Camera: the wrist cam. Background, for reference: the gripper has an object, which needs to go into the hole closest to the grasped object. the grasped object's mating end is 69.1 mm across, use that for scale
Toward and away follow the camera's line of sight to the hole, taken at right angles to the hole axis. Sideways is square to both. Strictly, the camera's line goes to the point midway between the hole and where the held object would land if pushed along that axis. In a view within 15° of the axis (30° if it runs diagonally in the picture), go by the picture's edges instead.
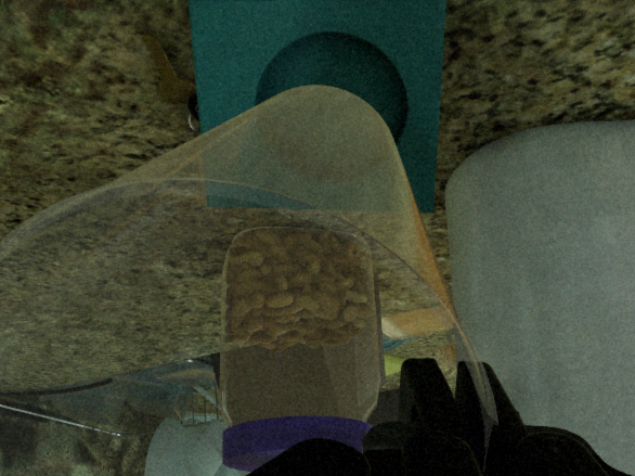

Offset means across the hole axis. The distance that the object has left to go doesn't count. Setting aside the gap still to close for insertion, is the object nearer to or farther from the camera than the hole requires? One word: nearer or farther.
farther

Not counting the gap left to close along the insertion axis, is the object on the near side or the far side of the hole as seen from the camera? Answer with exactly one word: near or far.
far

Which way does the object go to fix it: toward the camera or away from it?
Toward the camera, 13.6 mm.
